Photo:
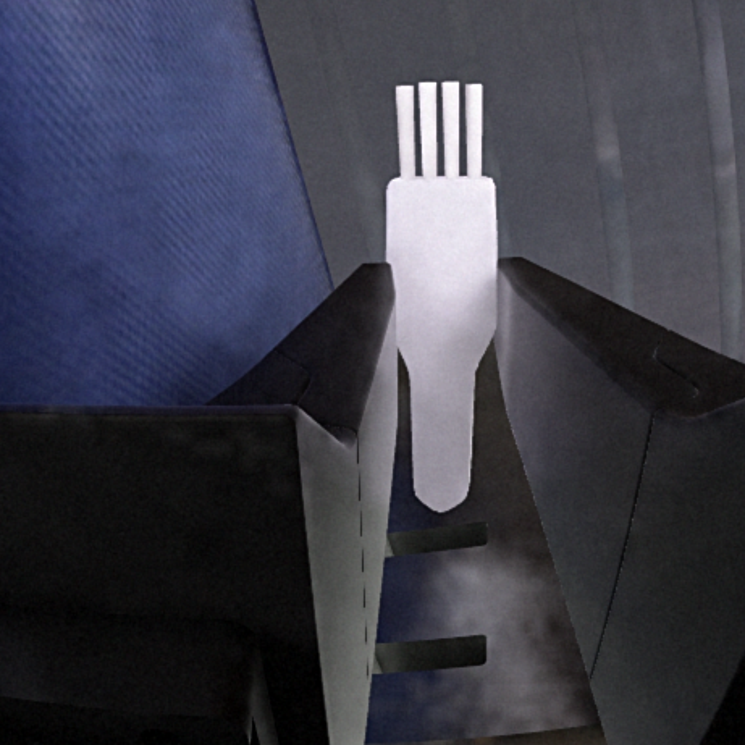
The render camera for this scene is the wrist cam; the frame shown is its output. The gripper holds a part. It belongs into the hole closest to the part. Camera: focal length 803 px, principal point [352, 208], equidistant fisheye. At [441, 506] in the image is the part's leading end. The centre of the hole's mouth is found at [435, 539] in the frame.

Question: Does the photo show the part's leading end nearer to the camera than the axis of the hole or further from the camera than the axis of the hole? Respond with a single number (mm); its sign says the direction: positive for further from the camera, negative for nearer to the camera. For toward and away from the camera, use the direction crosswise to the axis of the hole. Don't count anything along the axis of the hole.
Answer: -0.4
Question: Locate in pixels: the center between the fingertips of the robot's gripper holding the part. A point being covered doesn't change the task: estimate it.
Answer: [431, 297]
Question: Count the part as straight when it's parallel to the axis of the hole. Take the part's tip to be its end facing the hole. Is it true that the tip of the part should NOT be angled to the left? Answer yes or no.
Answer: yes
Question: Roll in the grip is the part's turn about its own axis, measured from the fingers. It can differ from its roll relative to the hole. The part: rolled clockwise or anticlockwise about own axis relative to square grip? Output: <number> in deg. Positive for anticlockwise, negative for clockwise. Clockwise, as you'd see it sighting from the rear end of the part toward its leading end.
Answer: -11
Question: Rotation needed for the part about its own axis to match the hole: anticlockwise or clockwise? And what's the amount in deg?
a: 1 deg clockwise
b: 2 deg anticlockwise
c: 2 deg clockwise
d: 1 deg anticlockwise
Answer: b
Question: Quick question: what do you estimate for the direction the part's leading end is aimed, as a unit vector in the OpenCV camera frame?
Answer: [0.03, 0.99, 0.14]
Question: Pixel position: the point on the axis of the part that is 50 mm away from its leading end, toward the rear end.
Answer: [440, 174]
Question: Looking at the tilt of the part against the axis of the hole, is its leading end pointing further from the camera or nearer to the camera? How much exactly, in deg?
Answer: nearer, 11 deg
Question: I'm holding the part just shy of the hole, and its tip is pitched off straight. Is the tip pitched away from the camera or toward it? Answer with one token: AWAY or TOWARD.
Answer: TOWARD
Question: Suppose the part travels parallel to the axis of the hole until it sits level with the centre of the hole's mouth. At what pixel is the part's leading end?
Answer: [450, 537]
